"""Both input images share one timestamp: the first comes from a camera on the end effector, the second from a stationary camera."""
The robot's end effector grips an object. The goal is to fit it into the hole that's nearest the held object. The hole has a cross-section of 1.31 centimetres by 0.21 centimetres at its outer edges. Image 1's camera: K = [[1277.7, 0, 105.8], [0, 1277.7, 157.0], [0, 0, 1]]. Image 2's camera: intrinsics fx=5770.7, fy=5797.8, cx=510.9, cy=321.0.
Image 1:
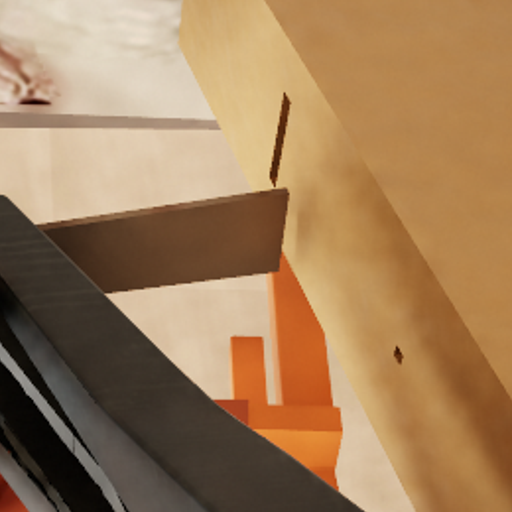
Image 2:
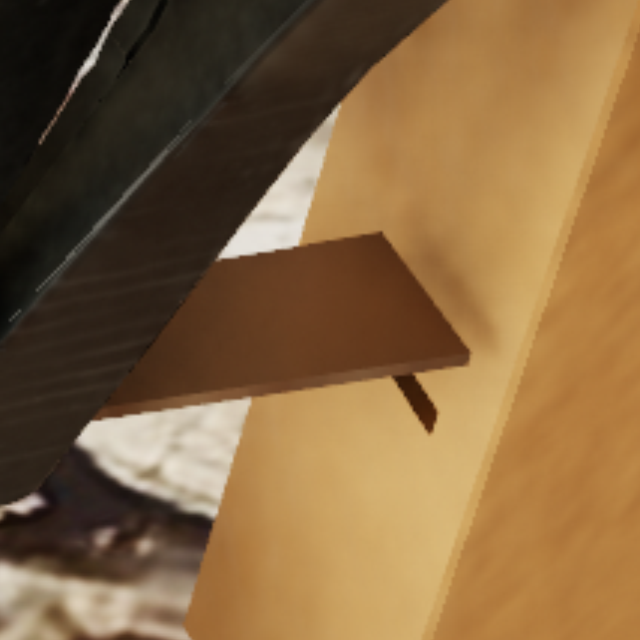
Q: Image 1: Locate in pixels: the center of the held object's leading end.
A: (282, 230)
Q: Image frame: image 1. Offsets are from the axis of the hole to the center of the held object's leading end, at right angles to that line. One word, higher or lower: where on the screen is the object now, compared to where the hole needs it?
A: lower
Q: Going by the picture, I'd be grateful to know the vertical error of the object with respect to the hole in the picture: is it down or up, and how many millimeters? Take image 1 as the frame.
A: Down, 10.1 mm
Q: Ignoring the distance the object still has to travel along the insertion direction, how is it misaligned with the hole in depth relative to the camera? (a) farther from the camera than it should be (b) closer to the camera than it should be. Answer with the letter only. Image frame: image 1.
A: b
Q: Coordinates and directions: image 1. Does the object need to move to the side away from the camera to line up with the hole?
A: Yes
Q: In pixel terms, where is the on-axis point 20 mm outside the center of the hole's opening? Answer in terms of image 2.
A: (108, 396)
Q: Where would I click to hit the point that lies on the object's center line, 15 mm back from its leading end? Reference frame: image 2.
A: (211, 334)
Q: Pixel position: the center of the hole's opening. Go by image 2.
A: (389, 355)
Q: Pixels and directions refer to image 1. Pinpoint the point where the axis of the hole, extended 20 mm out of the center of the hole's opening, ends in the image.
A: (112, 163)
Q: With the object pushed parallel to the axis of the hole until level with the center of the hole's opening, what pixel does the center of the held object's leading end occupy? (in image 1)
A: (303, 227)
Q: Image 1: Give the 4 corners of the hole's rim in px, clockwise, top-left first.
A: (284, 90), (290, 102), (275, 189), (269, 177)
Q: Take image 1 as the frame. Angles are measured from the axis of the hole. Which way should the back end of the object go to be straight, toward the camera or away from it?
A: Toward the camera, by 2°.
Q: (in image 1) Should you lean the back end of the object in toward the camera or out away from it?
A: toward
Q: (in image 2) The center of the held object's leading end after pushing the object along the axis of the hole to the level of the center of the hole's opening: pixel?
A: (459, 292)
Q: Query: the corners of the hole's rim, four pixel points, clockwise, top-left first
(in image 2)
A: (349, 275), (438, 412), (430, 437), (342, 300)
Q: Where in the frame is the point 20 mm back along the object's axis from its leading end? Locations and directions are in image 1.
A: (110, 256)
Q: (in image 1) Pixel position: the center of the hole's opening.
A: (279, 141)
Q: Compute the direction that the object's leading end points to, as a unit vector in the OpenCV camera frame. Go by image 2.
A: [0.86, -0.15, 0.49]
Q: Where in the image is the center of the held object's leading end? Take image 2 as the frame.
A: (425, 297)
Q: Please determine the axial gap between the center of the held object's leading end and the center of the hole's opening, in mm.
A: 2.5 mm
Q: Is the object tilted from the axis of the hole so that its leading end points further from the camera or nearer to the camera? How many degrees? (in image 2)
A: 0°
